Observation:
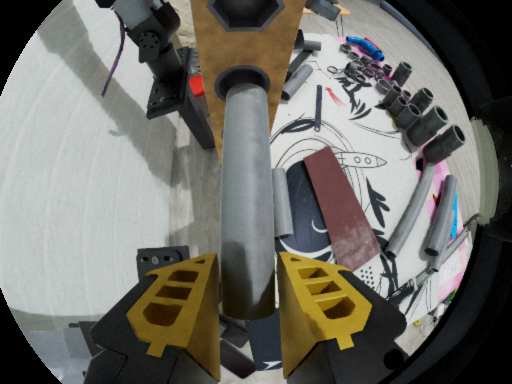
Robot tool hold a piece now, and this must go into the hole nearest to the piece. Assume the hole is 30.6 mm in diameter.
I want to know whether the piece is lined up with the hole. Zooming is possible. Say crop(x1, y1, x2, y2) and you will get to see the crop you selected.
crop(120, 40, 390, 310)
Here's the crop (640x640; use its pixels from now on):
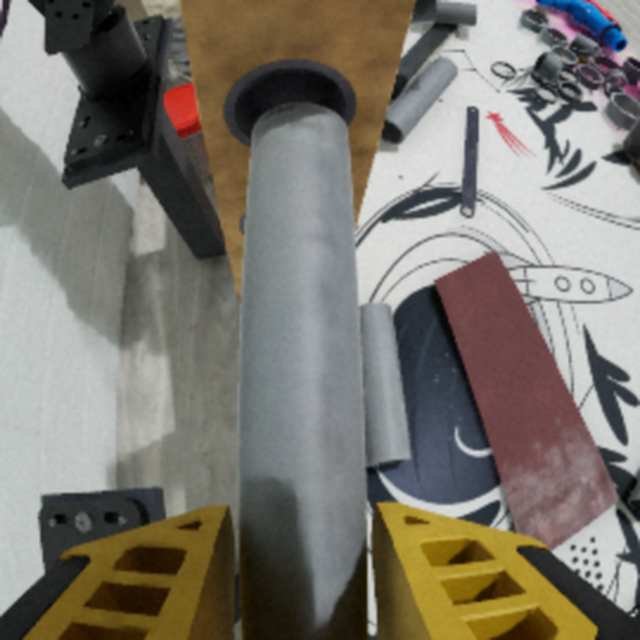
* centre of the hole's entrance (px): (290, 111)
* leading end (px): (300, 135)
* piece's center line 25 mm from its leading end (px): (299, 207)
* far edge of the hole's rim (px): (294, 147)
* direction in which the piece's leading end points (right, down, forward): [-0.02, -0.97, 0.25]
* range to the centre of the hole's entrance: 12.8 cm
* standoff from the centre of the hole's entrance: 5 mm
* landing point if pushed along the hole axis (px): (298, 124)
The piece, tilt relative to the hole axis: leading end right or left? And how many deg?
5° right
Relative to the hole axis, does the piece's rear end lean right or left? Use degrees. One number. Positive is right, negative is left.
-5
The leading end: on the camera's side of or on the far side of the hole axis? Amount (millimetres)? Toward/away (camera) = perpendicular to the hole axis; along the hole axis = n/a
5 mm to the far side
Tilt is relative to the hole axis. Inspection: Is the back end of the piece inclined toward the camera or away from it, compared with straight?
The back end is inclined 2° away from the camera.
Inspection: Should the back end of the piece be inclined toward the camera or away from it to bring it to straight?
The back end should be inclined 2° toward the camera.
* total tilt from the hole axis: 5°
